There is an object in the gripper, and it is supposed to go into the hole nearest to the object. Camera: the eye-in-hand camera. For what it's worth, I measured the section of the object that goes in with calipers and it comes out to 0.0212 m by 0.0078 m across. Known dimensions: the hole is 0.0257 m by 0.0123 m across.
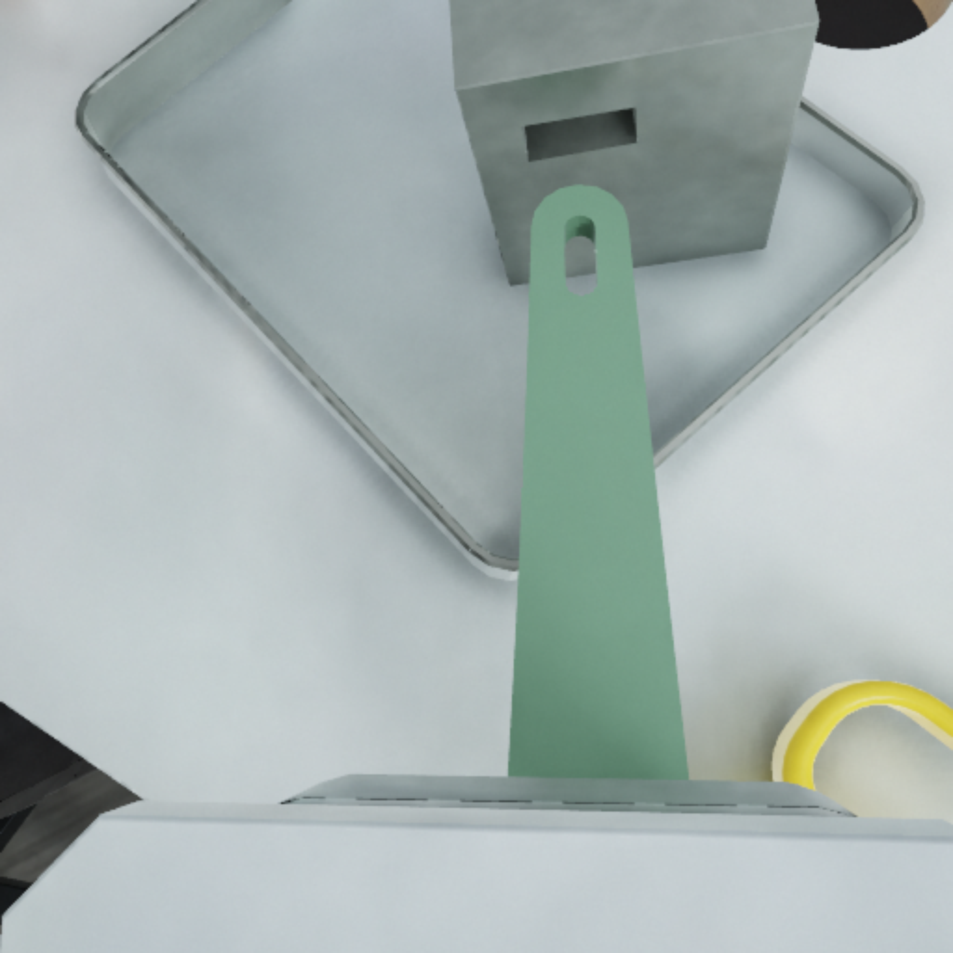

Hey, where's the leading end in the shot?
(578, 195)
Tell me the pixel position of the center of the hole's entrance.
(580, 135)
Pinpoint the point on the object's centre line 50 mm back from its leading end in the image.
(584, 398)
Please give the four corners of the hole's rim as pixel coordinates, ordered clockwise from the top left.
(521, 126), (636, 106), (637, 143), (528, 162)
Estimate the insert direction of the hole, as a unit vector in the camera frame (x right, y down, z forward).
[-0.06, -0.94, 0.33]
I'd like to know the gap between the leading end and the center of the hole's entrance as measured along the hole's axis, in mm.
15 mm
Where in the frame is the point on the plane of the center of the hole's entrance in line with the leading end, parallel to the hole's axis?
(571, 141)
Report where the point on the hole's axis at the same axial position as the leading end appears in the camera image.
(586, 190)
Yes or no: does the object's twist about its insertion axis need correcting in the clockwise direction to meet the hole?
No
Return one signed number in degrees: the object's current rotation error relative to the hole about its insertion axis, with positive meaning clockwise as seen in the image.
4
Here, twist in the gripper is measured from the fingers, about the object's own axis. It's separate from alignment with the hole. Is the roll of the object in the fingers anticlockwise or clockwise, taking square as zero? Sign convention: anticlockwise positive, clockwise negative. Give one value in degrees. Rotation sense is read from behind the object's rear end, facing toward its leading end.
-3
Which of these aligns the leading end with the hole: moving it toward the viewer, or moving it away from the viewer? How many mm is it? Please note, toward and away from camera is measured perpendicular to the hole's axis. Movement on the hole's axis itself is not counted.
toward, 2 mm
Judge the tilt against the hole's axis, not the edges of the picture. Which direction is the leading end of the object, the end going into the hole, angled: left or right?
right
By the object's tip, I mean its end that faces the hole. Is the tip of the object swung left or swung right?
It's swung right.
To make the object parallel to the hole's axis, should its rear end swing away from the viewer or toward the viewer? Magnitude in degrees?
away, 1 degree
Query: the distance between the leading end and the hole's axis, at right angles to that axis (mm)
3 mm
